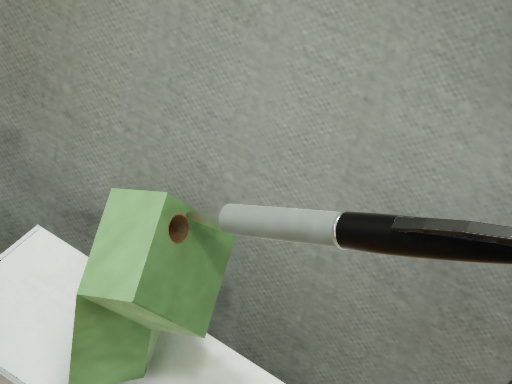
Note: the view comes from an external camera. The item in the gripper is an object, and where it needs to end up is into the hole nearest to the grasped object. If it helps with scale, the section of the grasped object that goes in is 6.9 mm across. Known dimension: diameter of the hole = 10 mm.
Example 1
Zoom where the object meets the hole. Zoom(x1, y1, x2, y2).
zoom(140, 130, 270, 260)
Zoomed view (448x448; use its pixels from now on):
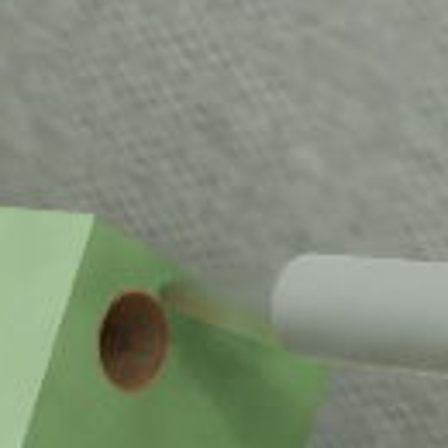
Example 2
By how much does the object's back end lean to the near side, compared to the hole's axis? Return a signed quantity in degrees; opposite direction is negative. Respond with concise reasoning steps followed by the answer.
If it were straight, the object would be seen about 48° from end-on
It's seen about 47° from end-on
Its back end leans 48 - 47 = 1° to the near side, so its leading end points to the far side
Answer: 1
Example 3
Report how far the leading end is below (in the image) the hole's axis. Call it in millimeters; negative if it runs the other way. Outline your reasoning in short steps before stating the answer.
Leading end at (164, 293), hole at (133, 341)
Gap along the axis ≈ 2.5 mm
Pushed straight in, it lands at (146, 291)
Its miss has a component of 50.7 px toward the top of the picture
Scale that way ≈ 9.89 px/mm
Offset = 50.7 / 9.89 = 5.1 mm
Answer: -5.1
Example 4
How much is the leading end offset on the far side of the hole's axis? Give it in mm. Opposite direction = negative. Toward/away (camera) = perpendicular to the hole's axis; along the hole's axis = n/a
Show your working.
Leading end at (164, 293), hole at (133, 341)
Gap along the axis ≈ 2.5 mm
Pushed straight in, it lands at (146, 291)
Its miss has a component of 8.2 px to the far side
Scale that way ≈ 6.7 px/mm
Offset = 8.2 / 6.7 = 1.2 mm
Answer: 1.2
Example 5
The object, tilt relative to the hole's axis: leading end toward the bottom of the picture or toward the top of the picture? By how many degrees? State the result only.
0°
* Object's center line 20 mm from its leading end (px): (313, 307)
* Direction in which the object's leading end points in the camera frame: [-0.76, -0.06, 0.64]
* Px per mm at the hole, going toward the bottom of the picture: 9.9
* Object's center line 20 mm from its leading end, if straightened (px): (314, 306)
